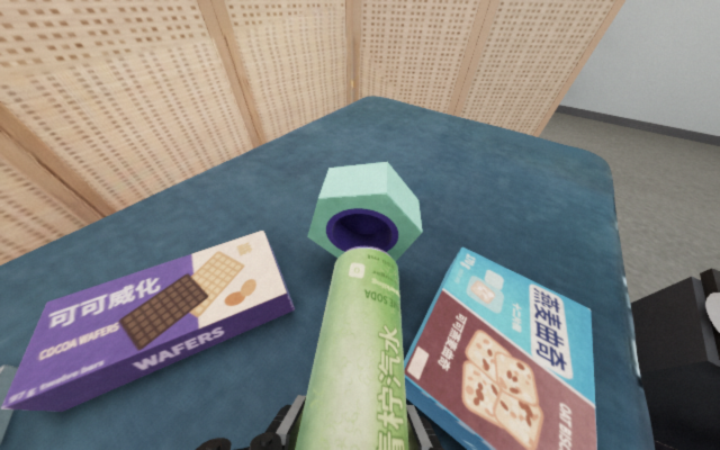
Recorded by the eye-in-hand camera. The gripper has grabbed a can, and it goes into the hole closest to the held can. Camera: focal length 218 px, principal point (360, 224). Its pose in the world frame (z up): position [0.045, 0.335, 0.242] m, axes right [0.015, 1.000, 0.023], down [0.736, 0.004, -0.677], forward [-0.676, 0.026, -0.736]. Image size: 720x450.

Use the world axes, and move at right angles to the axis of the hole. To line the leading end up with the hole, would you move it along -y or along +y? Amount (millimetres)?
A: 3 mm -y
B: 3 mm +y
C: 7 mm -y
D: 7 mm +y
C
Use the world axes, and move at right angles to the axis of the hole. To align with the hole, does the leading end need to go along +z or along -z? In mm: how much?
3 mm +z
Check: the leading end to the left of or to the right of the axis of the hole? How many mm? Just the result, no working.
8 mm right
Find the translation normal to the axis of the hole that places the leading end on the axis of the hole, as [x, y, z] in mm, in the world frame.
[-0.9, -7.5, 2.6]
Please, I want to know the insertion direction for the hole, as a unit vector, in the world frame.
[-0.99, 0.12, 0.00]
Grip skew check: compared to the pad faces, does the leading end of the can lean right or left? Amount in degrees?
1° right
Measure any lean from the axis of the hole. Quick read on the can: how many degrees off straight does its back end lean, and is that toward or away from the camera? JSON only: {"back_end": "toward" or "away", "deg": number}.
{"back_end": "toward", "deg": 6}
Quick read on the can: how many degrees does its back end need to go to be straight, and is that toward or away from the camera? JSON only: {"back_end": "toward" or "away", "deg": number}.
{"back_end": "away", "deg": 6}
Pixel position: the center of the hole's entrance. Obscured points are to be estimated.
(361, 235)
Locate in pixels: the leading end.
(366, 264)
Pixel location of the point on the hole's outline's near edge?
(363, 213)
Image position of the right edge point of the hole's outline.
(391, 238)
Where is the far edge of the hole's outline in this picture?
(360, 252)
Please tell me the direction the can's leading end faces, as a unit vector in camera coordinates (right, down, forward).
[0.08, -0.65, 0.75]
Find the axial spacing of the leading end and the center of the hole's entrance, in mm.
32
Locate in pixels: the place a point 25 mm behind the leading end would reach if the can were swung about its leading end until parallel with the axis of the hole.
(364, 289)
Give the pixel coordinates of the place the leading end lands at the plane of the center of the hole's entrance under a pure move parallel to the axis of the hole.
(369, 237)
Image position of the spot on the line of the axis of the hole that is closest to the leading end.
(358, 261)
